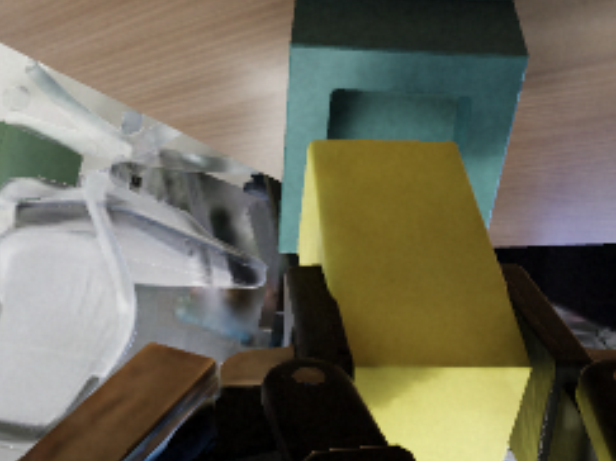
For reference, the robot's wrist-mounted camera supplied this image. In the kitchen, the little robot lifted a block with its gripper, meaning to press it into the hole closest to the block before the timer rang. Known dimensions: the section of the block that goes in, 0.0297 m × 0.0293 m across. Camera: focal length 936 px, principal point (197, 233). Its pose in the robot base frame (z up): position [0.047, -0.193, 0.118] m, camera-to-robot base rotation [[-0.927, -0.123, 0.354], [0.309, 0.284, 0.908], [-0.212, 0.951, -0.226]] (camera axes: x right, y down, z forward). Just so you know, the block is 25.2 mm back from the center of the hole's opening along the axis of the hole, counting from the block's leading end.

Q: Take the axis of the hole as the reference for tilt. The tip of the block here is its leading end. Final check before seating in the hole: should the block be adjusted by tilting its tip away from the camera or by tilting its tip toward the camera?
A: It should be adjusted by tilting its tip 2° away from the camera.
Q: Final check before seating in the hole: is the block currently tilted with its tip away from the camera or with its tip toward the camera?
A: It is tilted with its tip 2° toward the camera.
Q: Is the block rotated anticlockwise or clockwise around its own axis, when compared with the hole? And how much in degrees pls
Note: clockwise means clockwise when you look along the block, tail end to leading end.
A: 1 degree clockwise
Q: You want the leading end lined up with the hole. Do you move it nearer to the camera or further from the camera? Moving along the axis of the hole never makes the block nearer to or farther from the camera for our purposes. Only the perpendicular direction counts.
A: further
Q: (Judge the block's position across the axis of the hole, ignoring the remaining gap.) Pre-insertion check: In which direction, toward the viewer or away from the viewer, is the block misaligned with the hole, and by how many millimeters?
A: Toward the viewer, 5.7 mm
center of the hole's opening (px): (393, 151)
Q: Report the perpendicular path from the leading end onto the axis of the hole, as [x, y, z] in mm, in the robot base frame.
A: [-4.5, 5.2, 2.4]
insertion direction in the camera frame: [0.13, -0.63, 0.76]
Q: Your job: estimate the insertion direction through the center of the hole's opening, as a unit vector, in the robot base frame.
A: [0.22, 0.56, -0.80]
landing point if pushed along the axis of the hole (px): (372, 131)
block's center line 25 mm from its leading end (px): (392, 281)
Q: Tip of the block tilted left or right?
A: Left
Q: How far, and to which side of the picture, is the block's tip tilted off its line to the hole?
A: 7° to the left
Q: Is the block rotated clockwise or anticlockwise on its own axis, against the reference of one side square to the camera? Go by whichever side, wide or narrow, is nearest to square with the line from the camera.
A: clockwise
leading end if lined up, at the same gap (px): (396, 219)
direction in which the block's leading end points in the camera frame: [0.00, -0.65, 0.76]
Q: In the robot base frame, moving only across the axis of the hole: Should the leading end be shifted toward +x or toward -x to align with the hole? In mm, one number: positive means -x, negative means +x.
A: 4.5
